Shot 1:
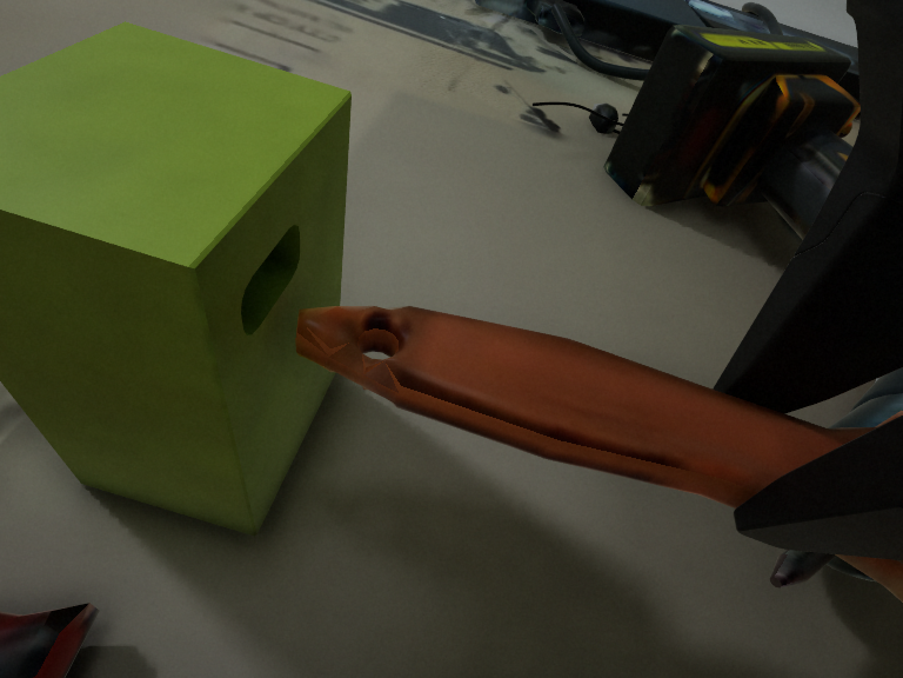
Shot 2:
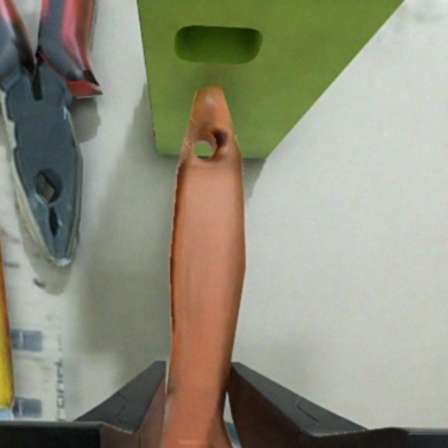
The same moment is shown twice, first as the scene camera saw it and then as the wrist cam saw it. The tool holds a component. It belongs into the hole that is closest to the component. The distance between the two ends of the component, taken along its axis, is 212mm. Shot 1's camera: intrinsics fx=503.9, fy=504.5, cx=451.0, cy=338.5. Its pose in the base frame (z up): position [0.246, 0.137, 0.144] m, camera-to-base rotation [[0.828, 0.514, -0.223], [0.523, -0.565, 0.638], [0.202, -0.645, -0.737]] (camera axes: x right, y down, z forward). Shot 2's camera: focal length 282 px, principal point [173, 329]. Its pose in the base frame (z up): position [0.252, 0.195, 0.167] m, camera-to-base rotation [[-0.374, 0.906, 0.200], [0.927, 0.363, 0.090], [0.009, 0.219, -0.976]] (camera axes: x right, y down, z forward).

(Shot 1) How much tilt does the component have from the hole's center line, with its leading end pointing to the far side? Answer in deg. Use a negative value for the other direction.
0

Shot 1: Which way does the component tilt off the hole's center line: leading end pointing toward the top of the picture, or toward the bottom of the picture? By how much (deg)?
0°

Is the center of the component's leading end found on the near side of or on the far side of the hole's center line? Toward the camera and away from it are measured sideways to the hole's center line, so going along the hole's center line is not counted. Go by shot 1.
Far side
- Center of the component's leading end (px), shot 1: [295, 321]
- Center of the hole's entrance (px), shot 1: [273, 278]
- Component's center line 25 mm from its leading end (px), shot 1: [415, 357]
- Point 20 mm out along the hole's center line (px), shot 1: [379, 310]
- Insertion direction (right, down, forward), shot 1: [-0.96, -0.29, -0.01]
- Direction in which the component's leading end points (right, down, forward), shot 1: [-0.96, -0.29, 0.00]
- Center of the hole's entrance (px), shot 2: [217, 46]
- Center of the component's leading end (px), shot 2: [213, 87]
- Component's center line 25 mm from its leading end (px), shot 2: [208, 175]
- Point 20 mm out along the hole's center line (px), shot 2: [212, 130]
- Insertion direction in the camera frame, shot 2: [0.04, -0.97, -0.22]
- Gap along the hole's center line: 3 mm
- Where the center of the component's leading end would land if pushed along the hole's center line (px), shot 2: [214, 74]
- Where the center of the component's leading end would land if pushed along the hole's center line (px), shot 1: [278, 316]

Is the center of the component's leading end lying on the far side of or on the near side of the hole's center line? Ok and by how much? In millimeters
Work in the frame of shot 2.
Far side, 11 mm

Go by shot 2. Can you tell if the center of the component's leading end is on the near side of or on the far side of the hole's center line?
Far side
